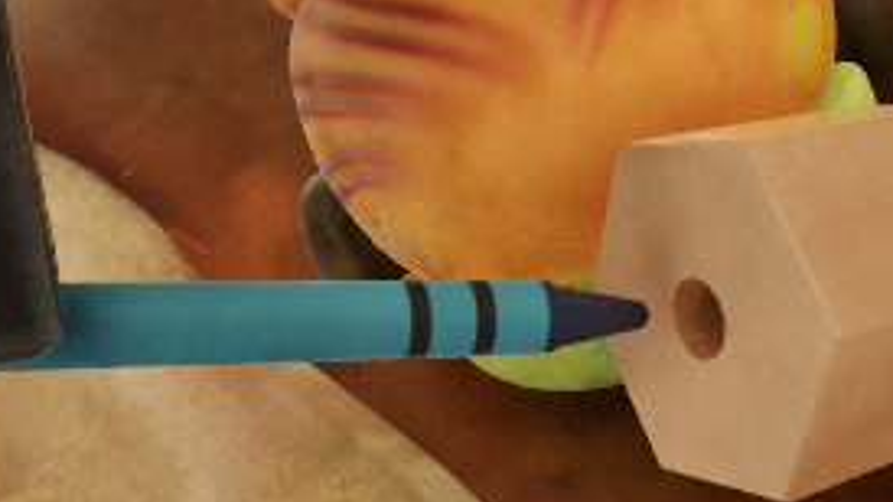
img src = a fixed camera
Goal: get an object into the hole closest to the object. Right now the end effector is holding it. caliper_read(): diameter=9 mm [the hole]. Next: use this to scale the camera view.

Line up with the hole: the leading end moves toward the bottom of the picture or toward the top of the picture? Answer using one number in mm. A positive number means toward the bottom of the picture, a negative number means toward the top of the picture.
+1.9
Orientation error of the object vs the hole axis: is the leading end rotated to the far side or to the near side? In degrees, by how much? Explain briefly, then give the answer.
If it were straight, the object would be seen about 56° from end-on
It's seen about 66° from end-on
Its rear end leans 66 - 56 = 10° to the far side, so its leading end points to the near side
Answer: near side, 10 degrees
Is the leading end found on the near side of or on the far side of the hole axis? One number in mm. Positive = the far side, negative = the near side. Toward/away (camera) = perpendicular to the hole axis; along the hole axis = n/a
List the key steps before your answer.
Leading end at [646, 314], hole at [698, 319]
Gap along the axis ≈ 2.2 mm
Pushed straight in, it lands at [662, 310]
Its miss has a component of 32.1 px to the far side
Scale that way ≈ 5.39 px/mm
Offset = 32.1 / 5.39 = 6.0 mm
Answer: +6.0
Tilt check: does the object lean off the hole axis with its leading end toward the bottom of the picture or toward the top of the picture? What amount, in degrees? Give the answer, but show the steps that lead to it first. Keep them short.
Leading end at [646, 314]
50 mm back along its center line: [140, 324]
If it were straight, that would be at [175, 437]
The difference has a component of 122.3 px toward the top of the picture
At about 11.42 px/mm, that's 122.3 / 11.42 = 10.7 mm
Its rear end leans asin(10.7 / 50) = 12° that way, so its leading end points toward the bottom of the picture
Answer: down, 12 degrees
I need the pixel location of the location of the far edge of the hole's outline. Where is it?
[674, 325]
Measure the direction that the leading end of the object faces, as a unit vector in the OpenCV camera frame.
[0.88, -0.03, 0.47]
